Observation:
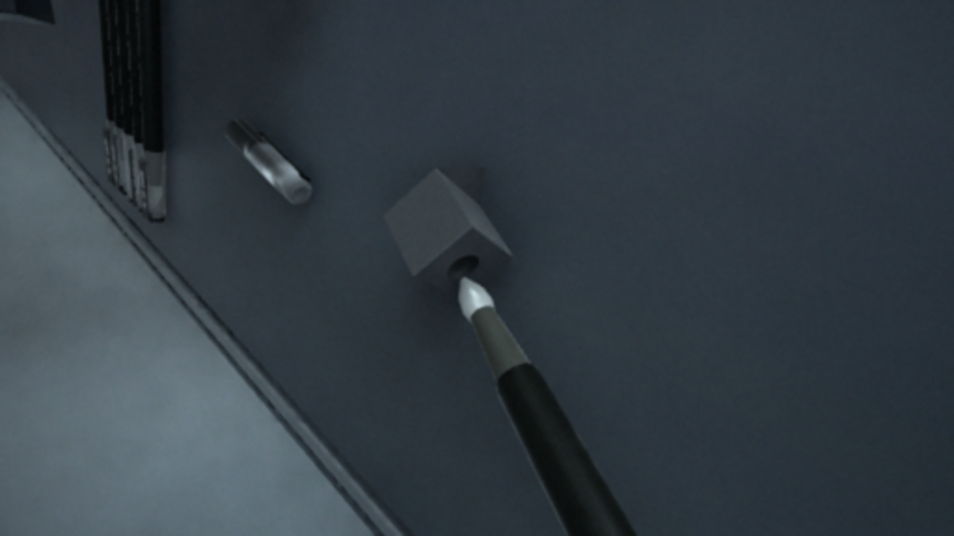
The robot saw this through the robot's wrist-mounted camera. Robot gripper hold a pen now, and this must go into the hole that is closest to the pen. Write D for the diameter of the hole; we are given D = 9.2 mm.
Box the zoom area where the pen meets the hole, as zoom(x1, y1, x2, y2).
zoom(410, 200, 600, 390)
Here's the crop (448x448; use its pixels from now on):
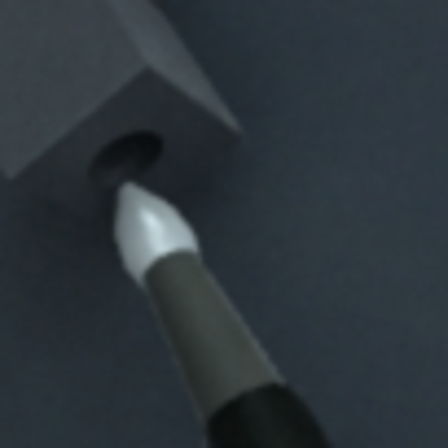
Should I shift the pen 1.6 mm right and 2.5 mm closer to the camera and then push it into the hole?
No. Swing the pen's tail end 10.4 degrees farther from the camera, pivoting on its leading end. Then make that move, and push it straight in.
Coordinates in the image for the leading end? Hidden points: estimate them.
(126, 189)
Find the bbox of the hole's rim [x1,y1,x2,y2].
[87, 131, 162, 186]
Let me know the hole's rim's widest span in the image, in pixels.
83
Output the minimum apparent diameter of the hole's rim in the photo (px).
44
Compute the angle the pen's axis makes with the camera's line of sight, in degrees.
48.7
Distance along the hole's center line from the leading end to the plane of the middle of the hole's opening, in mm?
2.0 mm
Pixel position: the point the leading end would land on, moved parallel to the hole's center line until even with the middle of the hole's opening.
(118, 176)
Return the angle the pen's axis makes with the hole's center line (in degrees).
10.5
